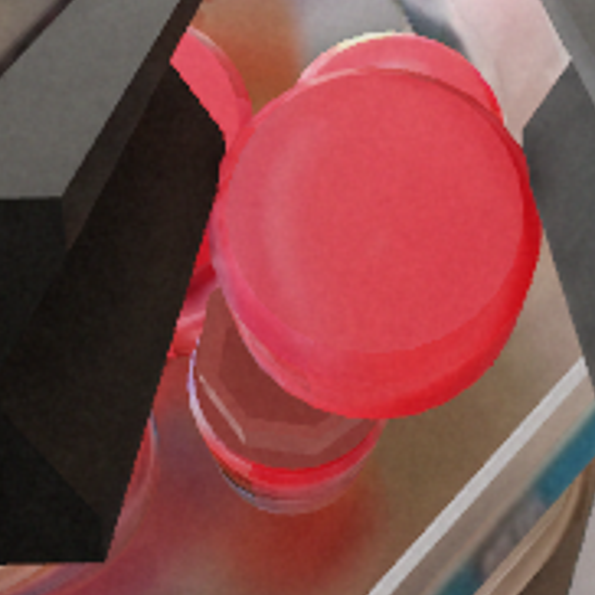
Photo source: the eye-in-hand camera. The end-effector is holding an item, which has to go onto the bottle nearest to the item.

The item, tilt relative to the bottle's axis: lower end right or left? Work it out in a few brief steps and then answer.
Lower end at [376, 274]
20 mm back along its center line: [375, 206]
If it were straight, that would be at [391, 216]
The difference has a component of 16.2 px left
At about 11.92 px/mm, that's 16.2 / 11.92 = 1.4 mm
Its top leans asin(1.4 / 20) = 4° that way, so its lower end points right
Answer: Right
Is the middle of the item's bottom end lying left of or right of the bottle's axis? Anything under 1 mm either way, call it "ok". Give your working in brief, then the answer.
Lower end at [376, 274], bottle at [293, 343]
Gap along the axis ≈ 32.1 mm
Pushed straight on, it lands at [359, 339]
Its miss has a component of 65.5 px right
Scale that way ≈ 8.28 px/mm
Offset = 65.5 / 8.28 = 7.9 mm
Answer: Right
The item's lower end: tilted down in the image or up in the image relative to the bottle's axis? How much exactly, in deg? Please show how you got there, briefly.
Lower end at [376, 274]
20 mm back along its center line: [375, 206]
If it were straight, that would be at [391, 216]
The difference has a component of 9.7 px up in the image
At about 11.45 px/mm, that's 9.7 / 11.45 = 0.8 mm
Its top leans asin(0.8 / 20) = 2° that way, so its lower end points down in the image
Answer: Down, 2°
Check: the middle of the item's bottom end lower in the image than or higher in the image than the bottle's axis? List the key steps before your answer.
Lower end at [376, 274], bottle at [293, 343]
Gap along the axis ≈ 32.1 mm
Pushed straight on, it lands at [359, 339]
Its miss has a component of 5.9 px up in the image
Scale that way ≈ 8.11 px/mm
Offset = 5.9 / 8.11 = 0.7 mm
Answer: Higher
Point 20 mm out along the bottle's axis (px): [294, 307]
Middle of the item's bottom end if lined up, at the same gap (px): [295, 279]
